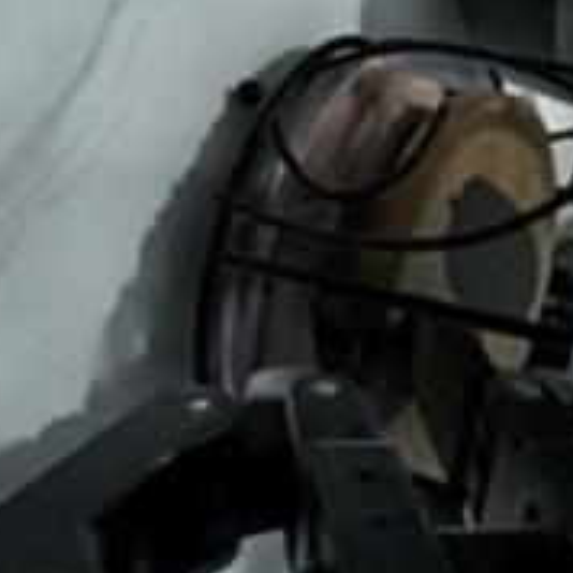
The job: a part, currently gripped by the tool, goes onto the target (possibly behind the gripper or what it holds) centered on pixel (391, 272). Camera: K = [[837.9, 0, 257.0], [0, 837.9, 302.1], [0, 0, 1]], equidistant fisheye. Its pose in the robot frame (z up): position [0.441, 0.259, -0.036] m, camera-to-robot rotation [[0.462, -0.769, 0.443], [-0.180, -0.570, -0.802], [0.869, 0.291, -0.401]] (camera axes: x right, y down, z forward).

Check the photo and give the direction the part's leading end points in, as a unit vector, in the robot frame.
[0.10, -0.17, -0.98]
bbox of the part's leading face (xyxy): [338, 89, 527, 482]
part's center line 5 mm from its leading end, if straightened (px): (469, 297)
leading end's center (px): (450, 291)
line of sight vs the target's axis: 74°
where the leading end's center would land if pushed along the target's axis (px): (391, 273)

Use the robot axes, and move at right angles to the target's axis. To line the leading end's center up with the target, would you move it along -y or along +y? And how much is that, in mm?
0.6 mm +y

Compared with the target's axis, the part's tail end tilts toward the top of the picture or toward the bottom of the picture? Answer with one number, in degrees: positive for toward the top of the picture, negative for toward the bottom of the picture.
1

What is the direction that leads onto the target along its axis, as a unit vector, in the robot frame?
[0.00, 0.00, -1.00]

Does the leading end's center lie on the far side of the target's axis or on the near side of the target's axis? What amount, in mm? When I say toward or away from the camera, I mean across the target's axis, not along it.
Hard to tell from this view: somewhere between 8.0 mm to the near side and 5.0 mm to the far side. I'd look again from closer, or from another side.
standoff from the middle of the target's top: 15.8 mm
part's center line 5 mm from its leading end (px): (468, 296)

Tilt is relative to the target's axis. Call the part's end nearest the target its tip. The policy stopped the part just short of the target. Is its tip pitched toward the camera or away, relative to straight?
Its tip is pitched away from the camera.
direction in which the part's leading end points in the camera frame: [-0.78, -0.26, 0.58]
